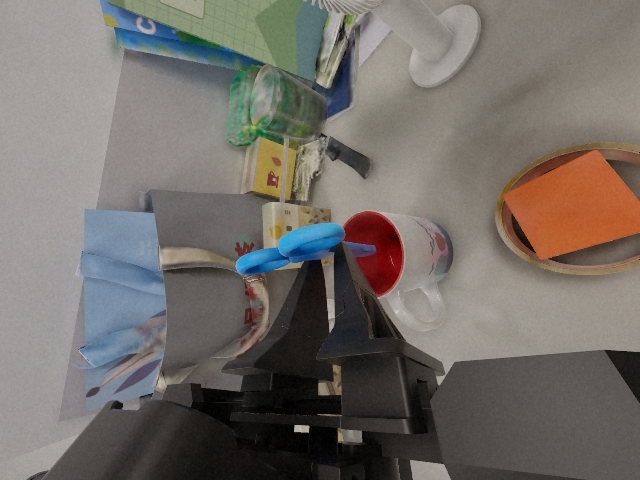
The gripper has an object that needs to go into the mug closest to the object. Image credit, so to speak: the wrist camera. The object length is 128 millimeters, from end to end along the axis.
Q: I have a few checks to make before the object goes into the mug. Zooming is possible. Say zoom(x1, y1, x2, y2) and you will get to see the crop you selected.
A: zoom(300, 170, 490, 360)
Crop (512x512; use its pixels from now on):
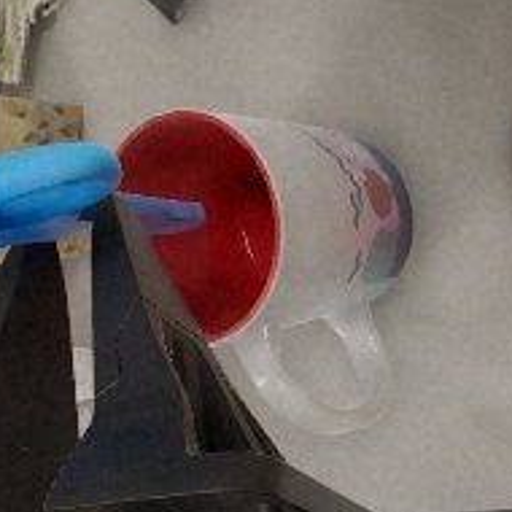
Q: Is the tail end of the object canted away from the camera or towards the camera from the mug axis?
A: Towards
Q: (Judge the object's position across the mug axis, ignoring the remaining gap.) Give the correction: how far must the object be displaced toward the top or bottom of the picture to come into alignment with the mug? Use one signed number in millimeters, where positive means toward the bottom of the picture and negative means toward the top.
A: +2.8 mm
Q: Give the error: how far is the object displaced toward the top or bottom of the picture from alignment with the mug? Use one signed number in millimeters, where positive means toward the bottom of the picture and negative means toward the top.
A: -2.8 mm
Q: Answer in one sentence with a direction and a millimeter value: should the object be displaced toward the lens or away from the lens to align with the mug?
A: It should be displaced 8.7 mm away from the lens.
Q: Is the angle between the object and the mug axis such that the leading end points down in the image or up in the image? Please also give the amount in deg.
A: Down, 1 deg
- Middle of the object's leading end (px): (192,218)
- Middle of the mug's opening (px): (174,227)
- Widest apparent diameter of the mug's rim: 224 px
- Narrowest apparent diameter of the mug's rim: 173 px
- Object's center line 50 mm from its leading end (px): (120,217)
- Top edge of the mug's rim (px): (168,117)
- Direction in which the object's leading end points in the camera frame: [0.57, 0.05, 0.82]
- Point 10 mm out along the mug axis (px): (154,228)
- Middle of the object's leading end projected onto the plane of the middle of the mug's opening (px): (194,218)
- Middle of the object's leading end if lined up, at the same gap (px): (173,227)
